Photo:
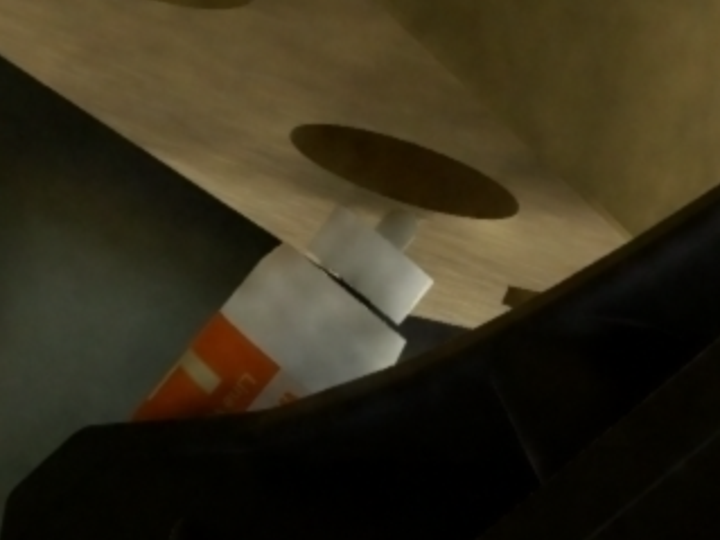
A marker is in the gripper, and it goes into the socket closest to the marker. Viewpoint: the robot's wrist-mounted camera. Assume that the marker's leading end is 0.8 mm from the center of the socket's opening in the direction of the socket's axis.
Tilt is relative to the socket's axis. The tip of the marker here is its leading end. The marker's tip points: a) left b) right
b

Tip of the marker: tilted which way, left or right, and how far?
21° to the right

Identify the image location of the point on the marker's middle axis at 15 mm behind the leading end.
(316, 326)

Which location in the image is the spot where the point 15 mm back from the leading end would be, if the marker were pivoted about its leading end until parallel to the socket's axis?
(364, 351)

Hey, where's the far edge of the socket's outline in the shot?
(395, 200)

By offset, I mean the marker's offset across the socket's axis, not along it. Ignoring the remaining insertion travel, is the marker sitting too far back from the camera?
Yes.

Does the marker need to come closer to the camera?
Yes.

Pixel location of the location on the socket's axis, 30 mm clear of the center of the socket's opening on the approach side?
(300, 477)

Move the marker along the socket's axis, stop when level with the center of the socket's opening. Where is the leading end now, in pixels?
(414, 204)

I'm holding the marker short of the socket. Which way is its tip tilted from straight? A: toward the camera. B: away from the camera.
A

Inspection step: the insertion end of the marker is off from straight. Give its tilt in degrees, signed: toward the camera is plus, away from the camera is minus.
9°

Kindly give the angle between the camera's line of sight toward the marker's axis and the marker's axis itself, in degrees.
86

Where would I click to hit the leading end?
(411, 211)

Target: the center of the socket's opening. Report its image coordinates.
(403, 173)
